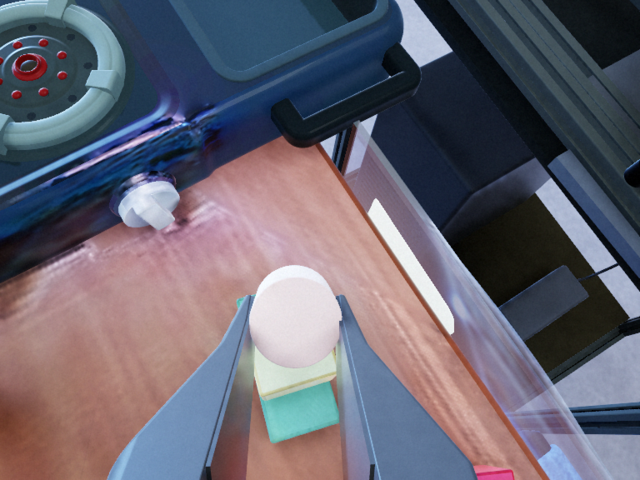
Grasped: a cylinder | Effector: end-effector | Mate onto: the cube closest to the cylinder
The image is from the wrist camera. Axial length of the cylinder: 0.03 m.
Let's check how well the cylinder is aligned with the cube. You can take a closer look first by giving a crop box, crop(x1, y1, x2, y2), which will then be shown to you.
crop(130, 130, 440, 440)
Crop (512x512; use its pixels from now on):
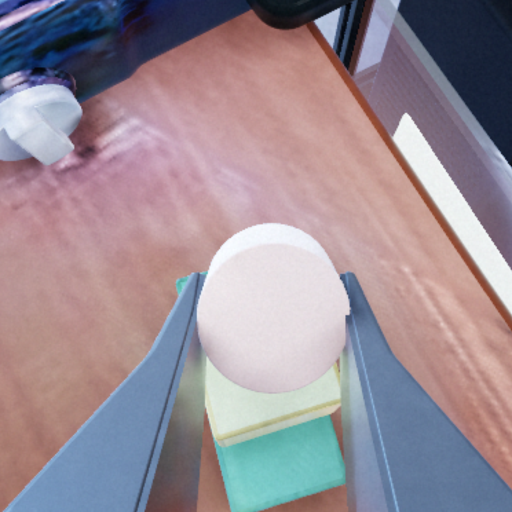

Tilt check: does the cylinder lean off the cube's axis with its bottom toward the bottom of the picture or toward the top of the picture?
Up

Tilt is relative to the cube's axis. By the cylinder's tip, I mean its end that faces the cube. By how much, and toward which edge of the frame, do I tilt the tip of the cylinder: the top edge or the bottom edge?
24° toward the bottom edge

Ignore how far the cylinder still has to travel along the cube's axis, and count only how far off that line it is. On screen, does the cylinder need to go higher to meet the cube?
No

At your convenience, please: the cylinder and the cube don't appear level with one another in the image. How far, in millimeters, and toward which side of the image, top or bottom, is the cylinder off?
Toward the top, 14 mm

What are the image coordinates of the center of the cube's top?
[264, 358]

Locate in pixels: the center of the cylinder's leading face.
[271, 287]

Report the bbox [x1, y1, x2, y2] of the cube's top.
[180, 278, 349, 444]

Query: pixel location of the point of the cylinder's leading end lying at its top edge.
[273, 223]

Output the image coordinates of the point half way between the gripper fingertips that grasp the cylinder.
[278, 296]

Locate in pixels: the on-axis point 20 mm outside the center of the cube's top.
[266, 343]

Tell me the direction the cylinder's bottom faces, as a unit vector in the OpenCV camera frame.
[-0.07, -0.07, 1.00]

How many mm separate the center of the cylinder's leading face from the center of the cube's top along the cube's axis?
Hard to tell when looking along the axis: about 1 to 21 mm. A look from the side would help.

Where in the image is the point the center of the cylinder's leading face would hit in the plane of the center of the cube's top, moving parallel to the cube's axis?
[269, 298]
